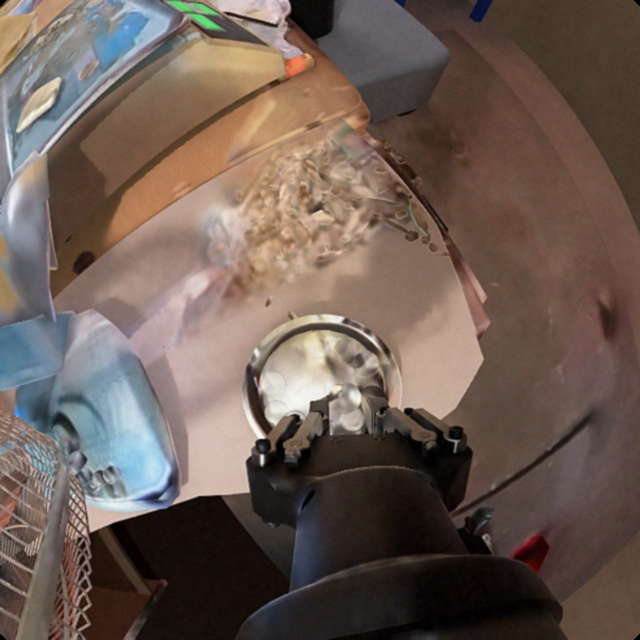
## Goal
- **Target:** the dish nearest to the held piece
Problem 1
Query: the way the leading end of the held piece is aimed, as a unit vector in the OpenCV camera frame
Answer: [0.00, -0.06, 1.00]
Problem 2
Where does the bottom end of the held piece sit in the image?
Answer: (344, 398)
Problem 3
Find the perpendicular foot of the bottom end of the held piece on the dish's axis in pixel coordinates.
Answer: (322, 412)
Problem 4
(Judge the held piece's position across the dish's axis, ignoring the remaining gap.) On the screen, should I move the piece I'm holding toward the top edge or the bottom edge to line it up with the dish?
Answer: bottom
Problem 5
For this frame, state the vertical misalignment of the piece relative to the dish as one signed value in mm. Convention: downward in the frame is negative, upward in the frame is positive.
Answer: +11.3 mm
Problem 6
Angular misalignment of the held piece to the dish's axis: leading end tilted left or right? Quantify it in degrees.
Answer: Can't tell exactly from this view: somewhere between 4° left and 30° right. I'd look again from closer, or from another side.
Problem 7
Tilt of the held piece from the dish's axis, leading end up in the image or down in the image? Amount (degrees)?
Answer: Unclear from this view: somewhere between 7° up and 27° down. A closer look or another angle would help.
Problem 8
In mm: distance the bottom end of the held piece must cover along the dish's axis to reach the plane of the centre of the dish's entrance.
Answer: Unclear from nearly end-on: about 38 to 68 mm. A side view would help.
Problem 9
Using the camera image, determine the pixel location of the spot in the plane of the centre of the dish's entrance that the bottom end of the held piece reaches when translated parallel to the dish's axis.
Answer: (340, 383)
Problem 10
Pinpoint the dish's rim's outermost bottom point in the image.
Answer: (322, 463)
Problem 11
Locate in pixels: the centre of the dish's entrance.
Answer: (322, 396)
